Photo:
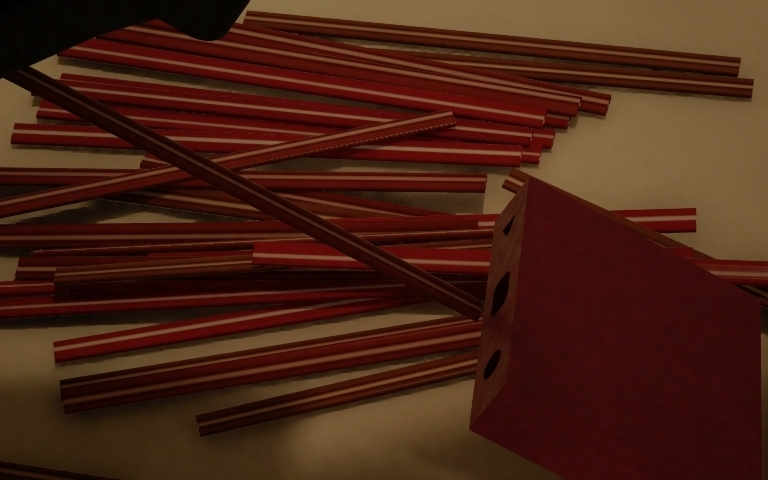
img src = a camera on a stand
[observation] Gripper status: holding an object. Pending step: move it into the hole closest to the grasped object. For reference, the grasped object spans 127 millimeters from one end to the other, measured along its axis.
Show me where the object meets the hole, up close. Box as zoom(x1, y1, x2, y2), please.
zoom(370, 220, 550, 400)
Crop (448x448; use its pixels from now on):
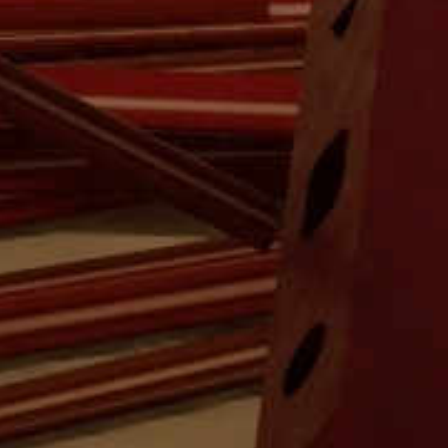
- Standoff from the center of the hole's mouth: 2 mm
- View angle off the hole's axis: 74 degrees
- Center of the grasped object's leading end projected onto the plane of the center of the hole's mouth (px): [292, 238]
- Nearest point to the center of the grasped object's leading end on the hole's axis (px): [303, 172]
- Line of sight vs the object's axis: 74 degrees
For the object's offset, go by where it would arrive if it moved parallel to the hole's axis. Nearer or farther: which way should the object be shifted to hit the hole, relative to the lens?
Nearer
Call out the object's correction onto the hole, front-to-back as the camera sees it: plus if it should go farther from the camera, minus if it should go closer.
-1 mm
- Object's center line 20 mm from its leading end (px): [51, 113]
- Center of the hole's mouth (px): [325, 183]
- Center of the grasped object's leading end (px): [271, 227]
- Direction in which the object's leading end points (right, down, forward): [0.86, 0.45, 0.23]
